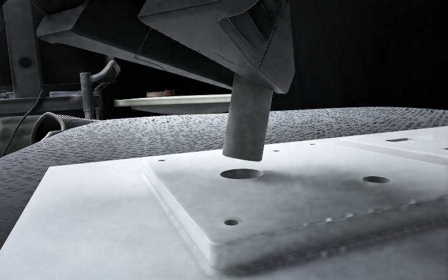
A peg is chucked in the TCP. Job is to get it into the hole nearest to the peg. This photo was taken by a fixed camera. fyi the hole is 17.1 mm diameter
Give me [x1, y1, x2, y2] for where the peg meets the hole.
[180, 70, 330, 220]
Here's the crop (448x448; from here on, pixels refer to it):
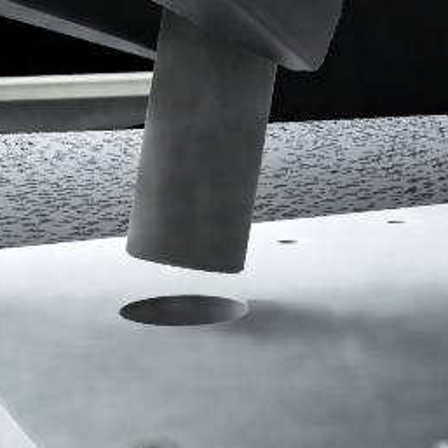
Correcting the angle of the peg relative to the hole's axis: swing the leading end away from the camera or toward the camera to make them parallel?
Away
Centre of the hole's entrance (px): (183, 308)
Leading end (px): (183, 263)
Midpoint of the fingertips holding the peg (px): (249, 45)
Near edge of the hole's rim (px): (184, 325)
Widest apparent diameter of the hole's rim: 128 px
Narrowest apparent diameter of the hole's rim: 31 px
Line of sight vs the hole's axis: 76 deg
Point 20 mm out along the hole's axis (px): (179, 161)
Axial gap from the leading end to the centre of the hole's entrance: 6.2 mm
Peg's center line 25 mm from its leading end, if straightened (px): (178, 75)
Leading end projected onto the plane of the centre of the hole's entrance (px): (185, 307)
